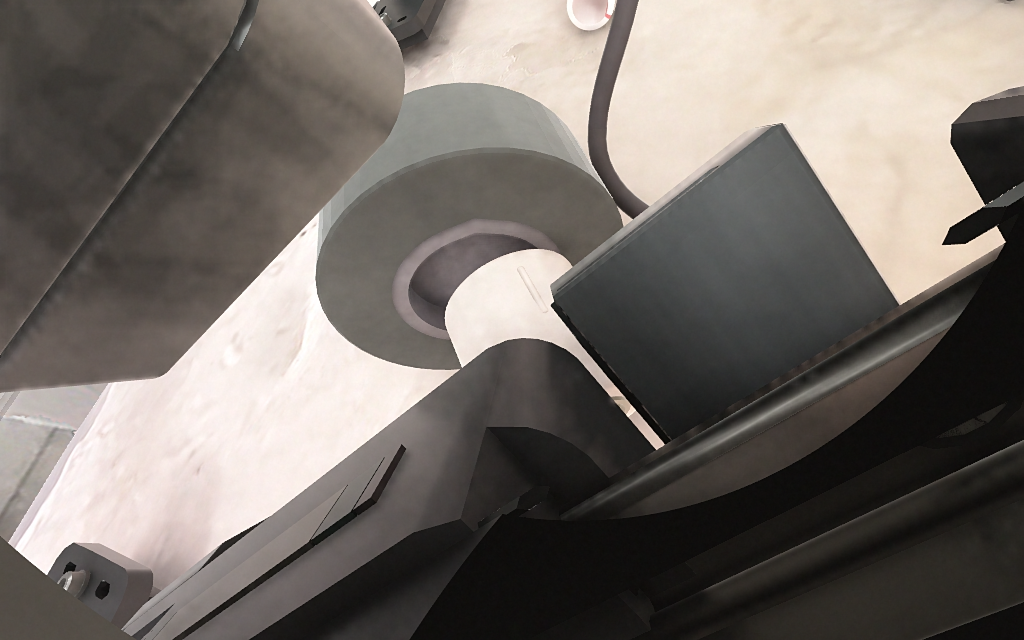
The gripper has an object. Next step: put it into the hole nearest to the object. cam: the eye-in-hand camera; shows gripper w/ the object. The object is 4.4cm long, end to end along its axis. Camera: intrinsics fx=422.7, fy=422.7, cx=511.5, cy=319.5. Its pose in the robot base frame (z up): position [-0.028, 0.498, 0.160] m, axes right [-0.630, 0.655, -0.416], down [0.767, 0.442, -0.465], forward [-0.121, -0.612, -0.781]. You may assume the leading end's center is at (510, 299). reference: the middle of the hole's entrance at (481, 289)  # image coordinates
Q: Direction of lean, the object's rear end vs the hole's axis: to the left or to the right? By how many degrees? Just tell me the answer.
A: 9.0° right

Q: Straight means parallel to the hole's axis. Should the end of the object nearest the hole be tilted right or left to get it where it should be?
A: right
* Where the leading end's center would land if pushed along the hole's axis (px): (505, 285)

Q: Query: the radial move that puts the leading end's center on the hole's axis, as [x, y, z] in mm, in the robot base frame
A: [5.8, -3.5, 3.8]

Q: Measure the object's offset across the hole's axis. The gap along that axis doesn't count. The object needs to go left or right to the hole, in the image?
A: Left

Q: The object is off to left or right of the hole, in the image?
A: Right

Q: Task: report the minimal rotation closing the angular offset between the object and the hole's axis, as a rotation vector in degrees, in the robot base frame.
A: [5, -3, -8]
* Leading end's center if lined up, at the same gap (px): (484, 303)

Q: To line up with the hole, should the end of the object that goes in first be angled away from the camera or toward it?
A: away

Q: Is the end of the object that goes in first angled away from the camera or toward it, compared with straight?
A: toward

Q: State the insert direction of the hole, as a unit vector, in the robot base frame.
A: [-0.52, -0.85, 0.00]

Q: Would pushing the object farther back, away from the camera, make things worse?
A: Yes

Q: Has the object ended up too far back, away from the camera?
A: Yes
